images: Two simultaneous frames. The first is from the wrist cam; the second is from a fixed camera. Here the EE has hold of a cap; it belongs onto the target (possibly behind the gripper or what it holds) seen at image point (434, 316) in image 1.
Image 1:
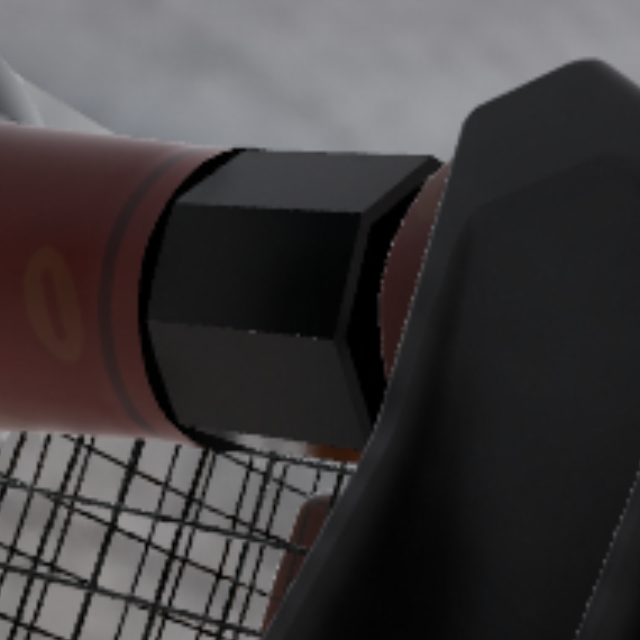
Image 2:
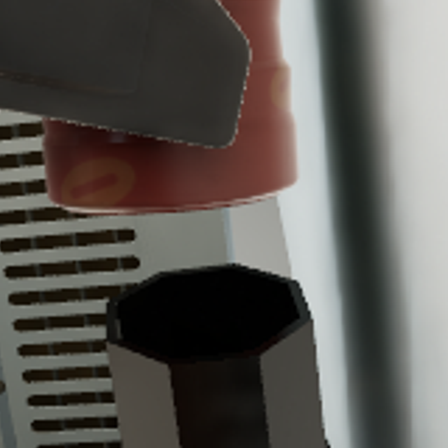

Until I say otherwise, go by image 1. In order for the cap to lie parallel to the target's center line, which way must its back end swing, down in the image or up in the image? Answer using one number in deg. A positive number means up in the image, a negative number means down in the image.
-5.8

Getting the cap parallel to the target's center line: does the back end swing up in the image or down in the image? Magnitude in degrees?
down, 5.8°

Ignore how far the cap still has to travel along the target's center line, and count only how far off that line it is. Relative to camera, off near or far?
Near

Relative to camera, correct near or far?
Far

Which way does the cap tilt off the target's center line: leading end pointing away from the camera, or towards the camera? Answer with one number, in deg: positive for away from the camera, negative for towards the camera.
14.6

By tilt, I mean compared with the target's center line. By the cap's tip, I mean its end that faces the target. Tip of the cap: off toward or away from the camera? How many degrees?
Away, 14.6°

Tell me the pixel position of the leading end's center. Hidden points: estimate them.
(524, 336)

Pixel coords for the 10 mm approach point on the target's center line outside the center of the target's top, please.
(534, 326)

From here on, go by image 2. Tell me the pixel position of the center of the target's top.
(204, 310)

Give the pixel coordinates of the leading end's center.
(172, 199)

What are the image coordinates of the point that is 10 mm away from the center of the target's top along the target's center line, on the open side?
(194, 237)

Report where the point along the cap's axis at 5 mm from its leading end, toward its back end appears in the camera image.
(169, 160)

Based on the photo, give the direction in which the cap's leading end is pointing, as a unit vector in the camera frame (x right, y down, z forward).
[0.09, 1.00, 0.00]

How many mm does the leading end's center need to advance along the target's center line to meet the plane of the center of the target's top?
13.0 mm

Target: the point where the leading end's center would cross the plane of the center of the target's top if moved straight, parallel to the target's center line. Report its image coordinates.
(184, 291)

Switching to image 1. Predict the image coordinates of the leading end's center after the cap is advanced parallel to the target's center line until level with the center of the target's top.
(391, 323)

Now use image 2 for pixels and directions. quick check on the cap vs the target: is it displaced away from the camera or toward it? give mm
away from the camera, 5.7 mm
